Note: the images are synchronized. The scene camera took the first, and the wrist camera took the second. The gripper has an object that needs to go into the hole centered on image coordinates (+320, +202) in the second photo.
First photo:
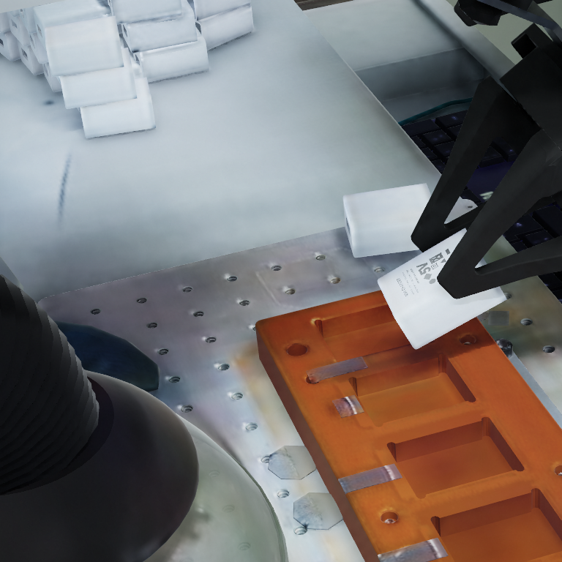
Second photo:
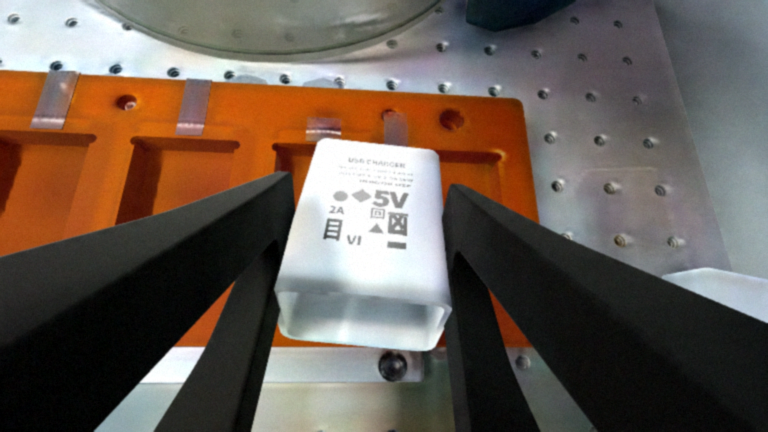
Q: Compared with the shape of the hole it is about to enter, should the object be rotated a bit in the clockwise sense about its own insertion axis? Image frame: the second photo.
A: No
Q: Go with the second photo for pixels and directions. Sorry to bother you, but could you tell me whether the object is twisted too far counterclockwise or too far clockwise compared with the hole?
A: Clockwise
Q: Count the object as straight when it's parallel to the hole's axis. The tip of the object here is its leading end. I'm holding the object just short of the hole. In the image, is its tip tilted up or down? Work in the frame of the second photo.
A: Down
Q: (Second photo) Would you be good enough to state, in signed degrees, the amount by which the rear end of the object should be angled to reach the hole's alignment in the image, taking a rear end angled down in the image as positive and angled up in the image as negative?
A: +23°
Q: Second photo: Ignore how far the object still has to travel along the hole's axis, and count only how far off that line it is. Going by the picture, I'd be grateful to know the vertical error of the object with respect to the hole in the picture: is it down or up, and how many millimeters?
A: Down, 26.3 mm
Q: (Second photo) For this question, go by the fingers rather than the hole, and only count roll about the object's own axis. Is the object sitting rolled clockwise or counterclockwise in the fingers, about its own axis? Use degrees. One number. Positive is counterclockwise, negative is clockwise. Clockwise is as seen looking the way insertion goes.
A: -2
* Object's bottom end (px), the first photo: (450, 306)
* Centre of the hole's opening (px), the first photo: (411, 389)
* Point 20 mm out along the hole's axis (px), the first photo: (409, 353)
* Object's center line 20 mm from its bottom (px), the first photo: (432, 275)
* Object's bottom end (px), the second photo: (366, 261)
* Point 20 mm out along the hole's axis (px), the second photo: (315, 180)
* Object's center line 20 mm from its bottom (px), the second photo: (371, 212)
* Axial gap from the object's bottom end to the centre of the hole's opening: 27.2 mm
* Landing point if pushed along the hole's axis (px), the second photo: (363, 276)
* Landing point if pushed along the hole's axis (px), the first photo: (452, 355)
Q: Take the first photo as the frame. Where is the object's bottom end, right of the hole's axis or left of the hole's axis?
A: Right
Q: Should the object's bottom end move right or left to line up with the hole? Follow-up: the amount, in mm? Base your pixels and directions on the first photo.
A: Left, 19.2 mm
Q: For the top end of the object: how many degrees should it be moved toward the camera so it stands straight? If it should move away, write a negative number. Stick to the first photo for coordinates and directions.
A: -8°
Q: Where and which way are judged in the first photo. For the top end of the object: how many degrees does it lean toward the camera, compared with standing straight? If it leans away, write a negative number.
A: +8°
